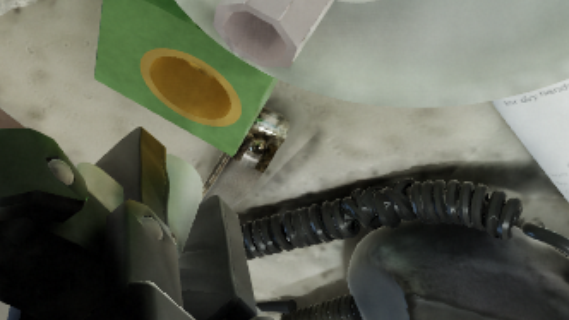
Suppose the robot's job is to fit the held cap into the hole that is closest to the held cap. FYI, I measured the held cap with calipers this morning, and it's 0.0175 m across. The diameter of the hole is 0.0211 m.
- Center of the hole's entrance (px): (189, 88)
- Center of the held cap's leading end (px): (162, 183)
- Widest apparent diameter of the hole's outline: 92 px
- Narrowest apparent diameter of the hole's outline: 46 px
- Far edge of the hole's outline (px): (177, 107)
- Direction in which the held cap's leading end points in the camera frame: [0.25, -0.53, 0.81]
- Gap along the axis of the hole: 24.0 mm
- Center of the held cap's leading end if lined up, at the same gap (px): (136, 168)
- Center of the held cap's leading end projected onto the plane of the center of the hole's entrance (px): (214, 102)
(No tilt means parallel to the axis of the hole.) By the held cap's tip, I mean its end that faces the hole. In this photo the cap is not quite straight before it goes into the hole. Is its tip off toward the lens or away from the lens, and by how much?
Away from the lens, 29°
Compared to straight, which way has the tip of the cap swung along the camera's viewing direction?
Away from the camera
